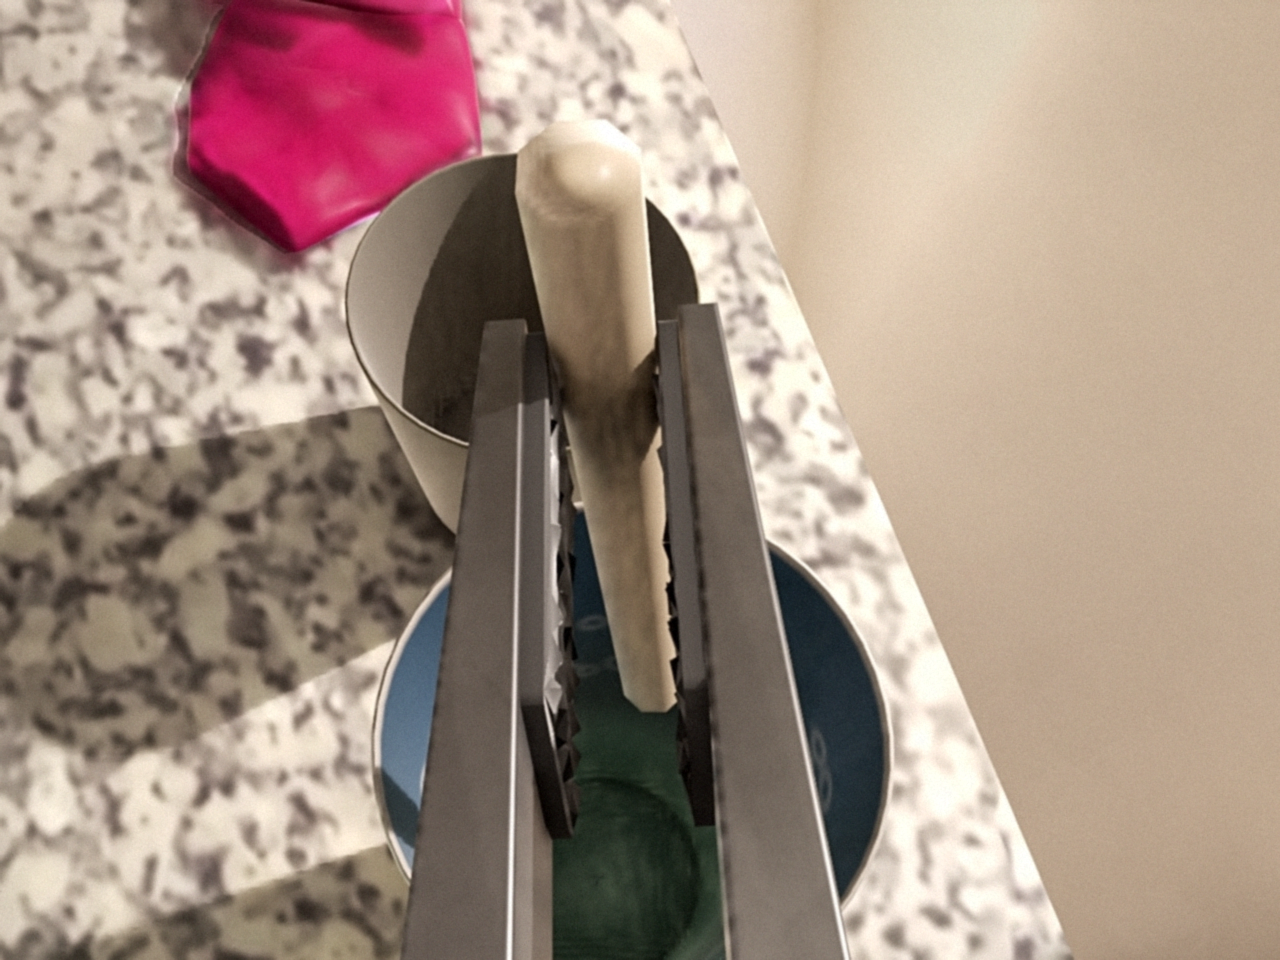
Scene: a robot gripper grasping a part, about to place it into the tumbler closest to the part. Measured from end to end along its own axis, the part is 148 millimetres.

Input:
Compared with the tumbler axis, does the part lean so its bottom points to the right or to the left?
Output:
Right
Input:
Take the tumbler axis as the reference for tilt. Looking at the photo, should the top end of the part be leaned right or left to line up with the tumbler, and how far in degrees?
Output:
Right, 7°
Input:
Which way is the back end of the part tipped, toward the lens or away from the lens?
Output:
Toward the lens
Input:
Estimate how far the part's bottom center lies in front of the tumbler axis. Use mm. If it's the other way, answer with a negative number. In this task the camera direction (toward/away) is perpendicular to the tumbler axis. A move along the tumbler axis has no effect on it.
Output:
-9.4
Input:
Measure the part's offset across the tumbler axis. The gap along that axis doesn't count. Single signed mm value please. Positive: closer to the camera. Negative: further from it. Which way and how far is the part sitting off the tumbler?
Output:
-9.4
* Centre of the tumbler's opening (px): (635, 735)
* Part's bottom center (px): (653, 683)
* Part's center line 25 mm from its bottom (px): (647, 638)
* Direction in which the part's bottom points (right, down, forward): [0.05, 0.41, 0.91]
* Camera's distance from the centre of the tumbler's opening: 25.7 cm
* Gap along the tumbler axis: 1.7 mm
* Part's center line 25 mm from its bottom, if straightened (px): (666, 636)
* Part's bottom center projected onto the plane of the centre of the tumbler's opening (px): (653, 686)
